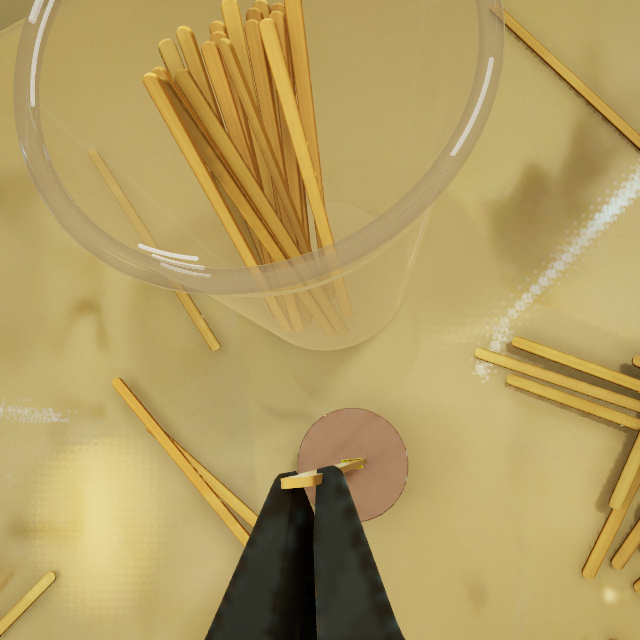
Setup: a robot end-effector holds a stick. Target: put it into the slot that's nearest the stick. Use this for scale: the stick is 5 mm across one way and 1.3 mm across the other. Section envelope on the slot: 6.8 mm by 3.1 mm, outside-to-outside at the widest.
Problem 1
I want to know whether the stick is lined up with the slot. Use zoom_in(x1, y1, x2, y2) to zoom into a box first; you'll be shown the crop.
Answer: zoom_in(300, 410, 400, 510)
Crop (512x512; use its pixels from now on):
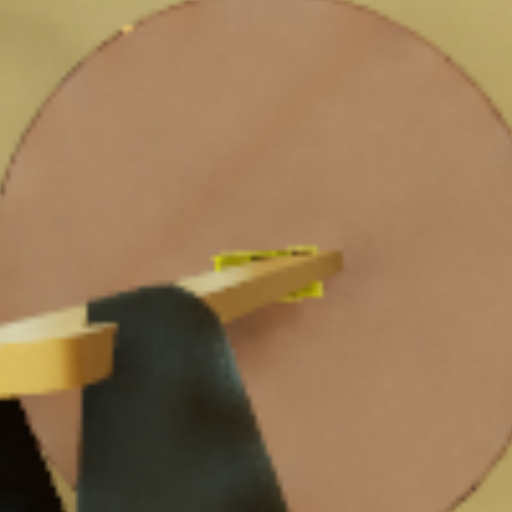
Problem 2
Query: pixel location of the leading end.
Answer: (309, 262)
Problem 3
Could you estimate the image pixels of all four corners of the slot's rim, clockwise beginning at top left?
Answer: (217, 257), (312, 249), (316, 294), (221, 302)
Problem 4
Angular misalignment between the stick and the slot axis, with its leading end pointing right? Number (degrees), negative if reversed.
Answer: 0.8
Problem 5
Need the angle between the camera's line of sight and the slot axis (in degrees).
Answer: 4.0°
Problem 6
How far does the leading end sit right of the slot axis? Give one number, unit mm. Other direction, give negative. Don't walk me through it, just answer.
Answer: 3.1
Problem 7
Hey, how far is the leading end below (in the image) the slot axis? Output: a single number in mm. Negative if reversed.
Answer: -1.0
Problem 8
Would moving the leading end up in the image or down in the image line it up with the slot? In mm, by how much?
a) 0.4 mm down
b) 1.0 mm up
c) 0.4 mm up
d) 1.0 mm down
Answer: d
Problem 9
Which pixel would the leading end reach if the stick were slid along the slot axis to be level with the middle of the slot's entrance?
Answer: (310, 262)
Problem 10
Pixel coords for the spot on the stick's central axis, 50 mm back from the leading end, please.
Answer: (250, 282)
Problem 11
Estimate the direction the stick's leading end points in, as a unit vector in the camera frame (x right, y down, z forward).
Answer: [0.13, 0.22, 0.97]
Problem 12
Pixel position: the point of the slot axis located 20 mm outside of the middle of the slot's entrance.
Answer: (246, 284)
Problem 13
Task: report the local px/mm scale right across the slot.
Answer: 14.0
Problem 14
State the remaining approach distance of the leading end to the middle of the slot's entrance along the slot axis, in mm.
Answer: Hard to tell from nearly end-on: probably 0 to 10 mm. A side view would help.
